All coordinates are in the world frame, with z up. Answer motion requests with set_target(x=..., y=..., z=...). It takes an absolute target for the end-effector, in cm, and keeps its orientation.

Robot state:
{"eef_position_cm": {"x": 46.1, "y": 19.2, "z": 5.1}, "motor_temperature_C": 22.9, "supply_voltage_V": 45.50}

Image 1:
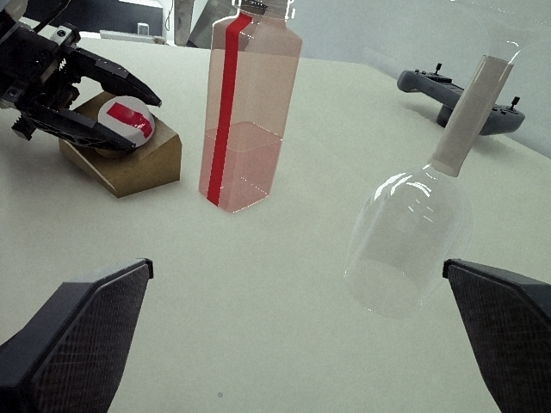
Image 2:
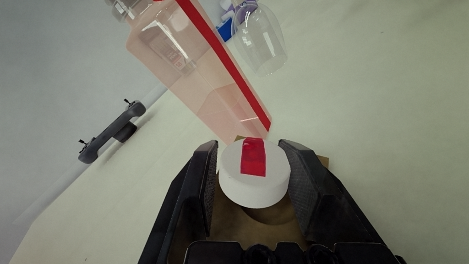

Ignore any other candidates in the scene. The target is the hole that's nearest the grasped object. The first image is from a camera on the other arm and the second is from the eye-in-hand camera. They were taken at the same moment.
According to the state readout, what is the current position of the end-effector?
{"x": 46.1, "y": 19.2, "z": 5.1}
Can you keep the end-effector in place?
set_target(x=46.1, y=19.2, z=5.1)
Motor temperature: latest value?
22.9 C
